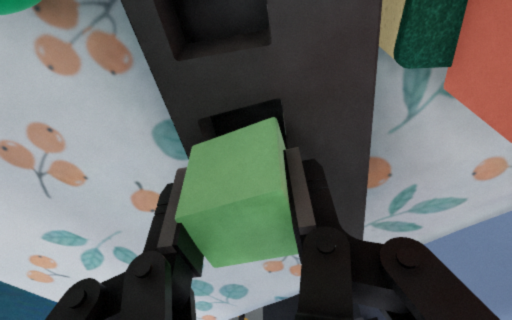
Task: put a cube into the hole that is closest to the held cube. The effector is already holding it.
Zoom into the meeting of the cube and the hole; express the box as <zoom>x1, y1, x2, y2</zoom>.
<zoom>120, 50, 320, 250</zoom>
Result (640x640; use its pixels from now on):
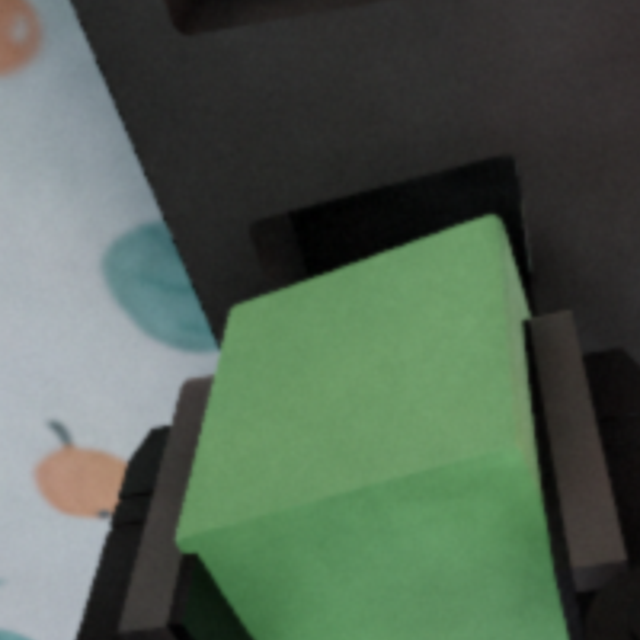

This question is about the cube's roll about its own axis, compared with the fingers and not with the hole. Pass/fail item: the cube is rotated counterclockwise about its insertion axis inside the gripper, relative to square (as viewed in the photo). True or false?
True

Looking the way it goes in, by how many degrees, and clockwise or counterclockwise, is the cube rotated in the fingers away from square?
It's rotated 5° counterclockwise away from square.

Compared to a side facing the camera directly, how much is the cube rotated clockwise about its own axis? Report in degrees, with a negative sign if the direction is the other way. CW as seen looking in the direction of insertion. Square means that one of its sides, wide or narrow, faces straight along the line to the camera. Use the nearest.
-19

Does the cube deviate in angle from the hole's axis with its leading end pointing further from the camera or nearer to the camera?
nearer

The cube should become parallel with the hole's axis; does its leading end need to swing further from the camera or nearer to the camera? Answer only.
further

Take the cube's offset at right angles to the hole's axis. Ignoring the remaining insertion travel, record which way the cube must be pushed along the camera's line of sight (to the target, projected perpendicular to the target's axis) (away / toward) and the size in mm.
Toward, 1.8 mm

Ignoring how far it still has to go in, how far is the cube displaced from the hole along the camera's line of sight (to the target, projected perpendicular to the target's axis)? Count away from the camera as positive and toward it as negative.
+1.8 mm

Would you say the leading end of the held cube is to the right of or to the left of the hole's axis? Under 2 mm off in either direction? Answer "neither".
neither

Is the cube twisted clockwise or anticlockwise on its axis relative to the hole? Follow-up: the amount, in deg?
anticlockwise, 6°

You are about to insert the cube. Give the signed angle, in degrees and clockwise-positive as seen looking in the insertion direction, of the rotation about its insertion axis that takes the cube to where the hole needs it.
+6°
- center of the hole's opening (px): [404, 293]
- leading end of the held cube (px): [400, 355]
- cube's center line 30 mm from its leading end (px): [399, 529]
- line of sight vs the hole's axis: 35°
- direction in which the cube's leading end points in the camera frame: [-0.02, -0.66, 0.75]
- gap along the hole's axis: 12.4 mm
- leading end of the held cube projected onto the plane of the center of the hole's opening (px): [402, 303]
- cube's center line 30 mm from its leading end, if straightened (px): [394, 521]
